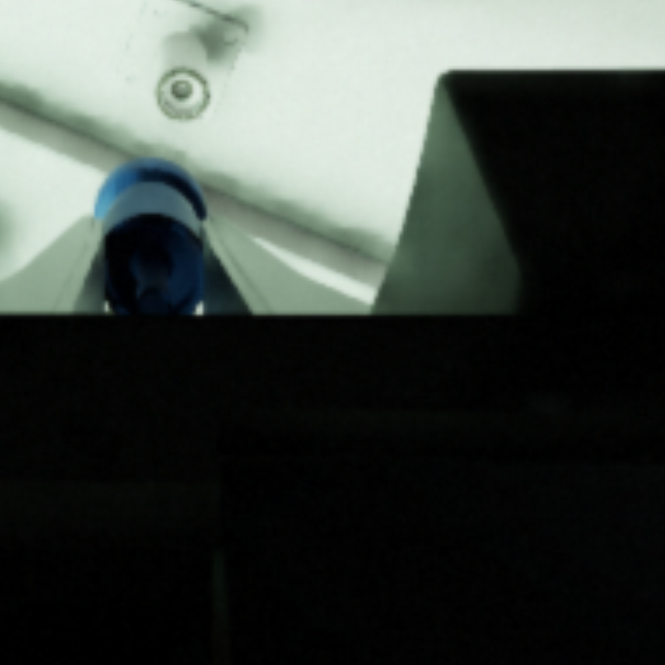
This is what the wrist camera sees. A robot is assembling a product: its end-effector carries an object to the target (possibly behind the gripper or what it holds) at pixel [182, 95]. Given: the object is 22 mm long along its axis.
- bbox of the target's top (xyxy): [155, 69, 209, 122]
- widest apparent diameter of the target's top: 55 px
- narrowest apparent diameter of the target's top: 53 px
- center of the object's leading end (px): (151, 211)
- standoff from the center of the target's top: 33 mm
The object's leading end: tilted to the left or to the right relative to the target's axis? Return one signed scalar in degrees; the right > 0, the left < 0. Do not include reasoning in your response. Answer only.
-1
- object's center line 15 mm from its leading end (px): (152, 272)
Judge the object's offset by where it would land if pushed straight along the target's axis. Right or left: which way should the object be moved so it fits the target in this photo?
right
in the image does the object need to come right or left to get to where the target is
right
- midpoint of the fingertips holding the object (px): (146, 246)
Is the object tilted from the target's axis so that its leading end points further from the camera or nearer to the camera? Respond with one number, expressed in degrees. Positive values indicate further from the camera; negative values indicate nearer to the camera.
4
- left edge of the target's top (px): (155, 95)
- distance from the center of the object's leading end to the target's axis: 5 mm
